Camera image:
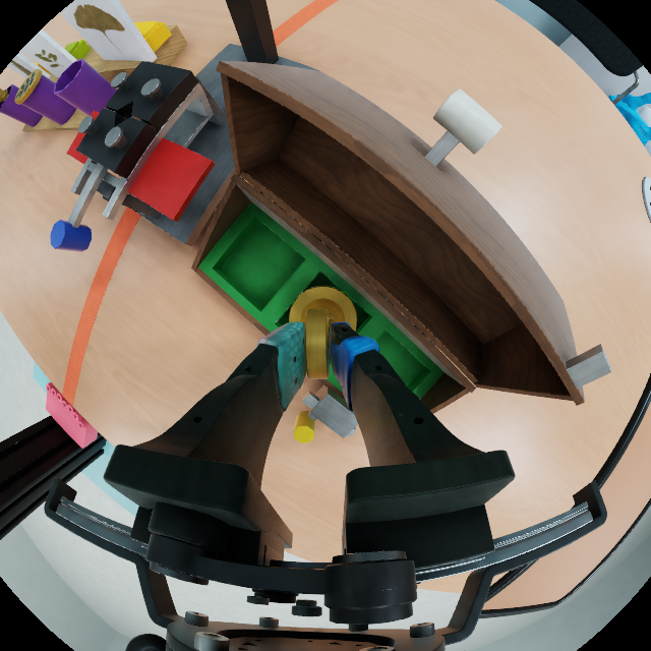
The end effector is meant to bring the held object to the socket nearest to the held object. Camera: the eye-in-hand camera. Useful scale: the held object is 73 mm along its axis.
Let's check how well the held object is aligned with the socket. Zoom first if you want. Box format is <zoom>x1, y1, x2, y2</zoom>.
<zoom>220, 190, 420, 390</zoom>
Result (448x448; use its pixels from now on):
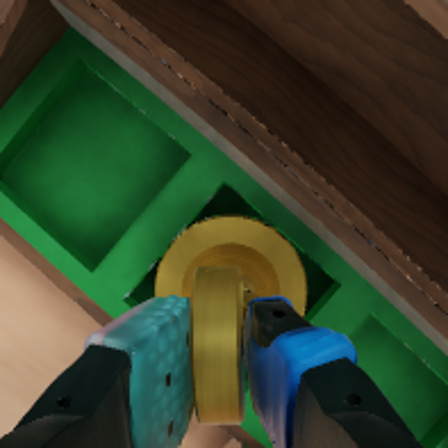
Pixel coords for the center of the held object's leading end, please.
(231, 288)
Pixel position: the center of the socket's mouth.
(231, 292)
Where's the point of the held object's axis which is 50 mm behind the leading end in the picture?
(222, 333)
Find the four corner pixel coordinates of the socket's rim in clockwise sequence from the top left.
(224, 178), (343, 284), (239, 401), (120, 299)
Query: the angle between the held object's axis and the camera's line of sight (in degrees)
10.0 degrees
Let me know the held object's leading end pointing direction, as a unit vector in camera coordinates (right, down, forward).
[0.03, -0.19, 0.98]
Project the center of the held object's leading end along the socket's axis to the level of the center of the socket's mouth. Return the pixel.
(231, 287)
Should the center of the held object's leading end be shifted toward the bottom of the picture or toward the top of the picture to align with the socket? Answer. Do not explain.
Down
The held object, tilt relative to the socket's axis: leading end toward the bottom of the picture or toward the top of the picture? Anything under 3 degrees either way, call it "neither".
Up
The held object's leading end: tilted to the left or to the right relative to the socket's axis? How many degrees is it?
Right, 1.4 degrees
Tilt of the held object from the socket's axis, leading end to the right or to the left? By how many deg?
Right, 1.4 degrees
